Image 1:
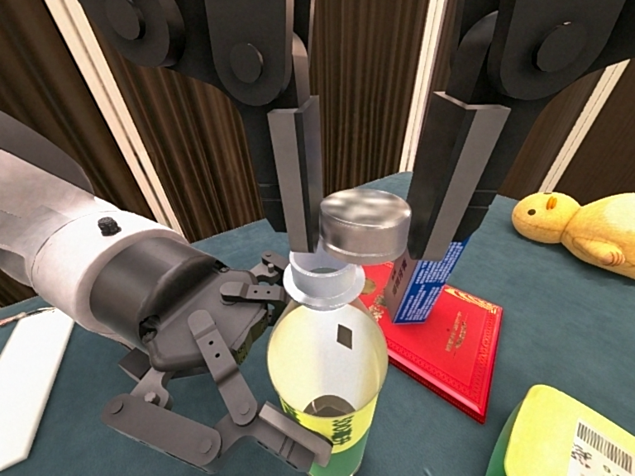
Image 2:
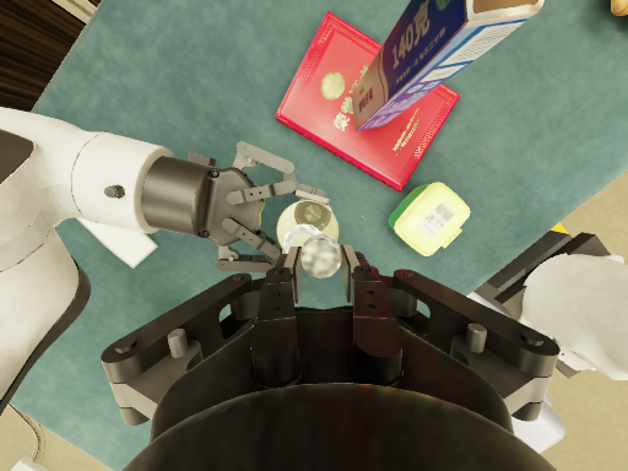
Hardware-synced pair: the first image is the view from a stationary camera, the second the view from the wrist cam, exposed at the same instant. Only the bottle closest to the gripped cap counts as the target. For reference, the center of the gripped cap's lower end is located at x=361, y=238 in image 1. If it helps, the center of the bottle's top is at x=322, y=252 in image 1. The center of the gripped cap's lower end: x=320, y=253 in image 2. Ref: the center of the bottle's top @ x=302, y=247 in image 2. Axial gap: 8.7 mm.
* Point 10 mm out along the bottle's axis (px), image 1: x=322, y=229
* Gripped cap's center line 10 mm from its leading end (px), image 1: x=363, y=211
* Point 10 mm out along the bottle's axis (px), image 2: x=301, y=251
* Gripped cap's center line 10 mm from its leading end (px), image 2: x=321, y=257
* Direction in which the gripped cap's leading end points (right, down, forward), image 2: [0.02, -0.19, 0.98]
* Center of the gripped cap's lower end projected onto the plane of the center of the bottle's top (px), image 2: x=320, y=250
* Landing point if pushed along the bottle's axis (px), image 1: x=359, y=258
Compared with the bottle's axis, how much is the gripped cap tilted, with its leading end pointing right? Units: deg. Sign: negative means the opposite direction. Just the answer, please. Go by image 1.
0
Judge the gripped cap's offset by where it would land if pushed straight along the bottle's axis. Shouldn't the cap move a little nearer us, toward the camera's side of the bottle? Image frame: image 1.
No
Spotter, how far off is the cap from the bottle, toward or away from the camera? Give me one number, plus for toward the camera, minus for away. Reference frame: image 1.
+2.7 mm
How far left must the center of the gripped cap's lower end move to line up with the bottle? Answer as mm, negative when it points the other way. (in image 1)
13.1
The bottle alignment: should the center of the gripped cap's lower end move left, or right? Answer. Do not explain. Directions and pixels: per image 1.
Left
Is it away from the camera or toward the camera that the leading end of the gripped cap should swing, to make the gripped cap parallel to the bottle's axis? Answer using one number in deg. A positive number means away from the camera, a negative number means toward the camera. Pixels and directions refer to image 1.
2
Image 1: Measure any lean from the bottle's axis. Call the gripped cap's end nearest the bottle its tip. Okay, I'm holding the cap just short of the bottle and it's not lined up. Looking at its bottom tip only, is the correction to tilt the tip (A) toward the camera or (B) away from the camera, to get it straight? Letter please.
B
